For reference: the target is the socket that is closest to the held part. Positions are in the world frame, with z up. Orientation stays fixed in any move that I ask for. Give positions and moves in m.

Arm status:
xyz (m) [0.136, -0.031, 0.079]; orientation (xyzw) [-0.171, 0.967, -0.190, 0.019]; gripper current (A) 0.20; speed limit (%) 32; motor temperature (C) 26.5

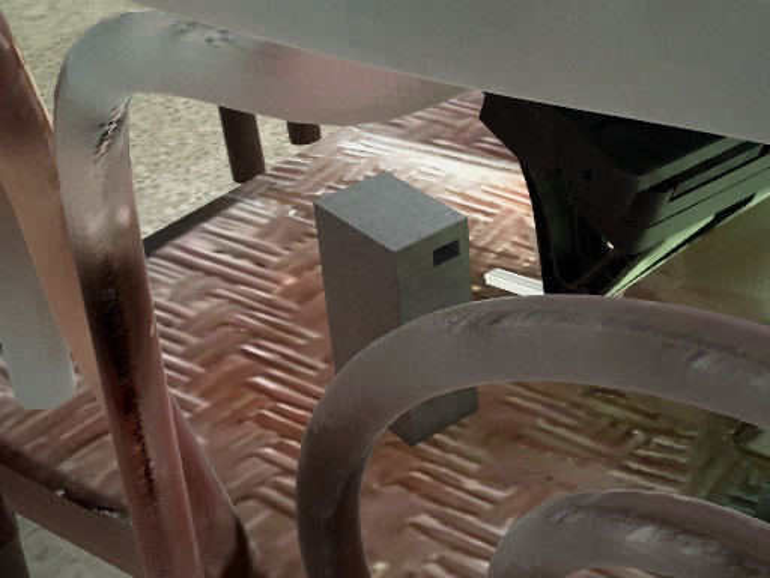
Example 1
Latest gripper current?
0.20 A

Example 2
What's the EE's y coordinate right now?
-0.031
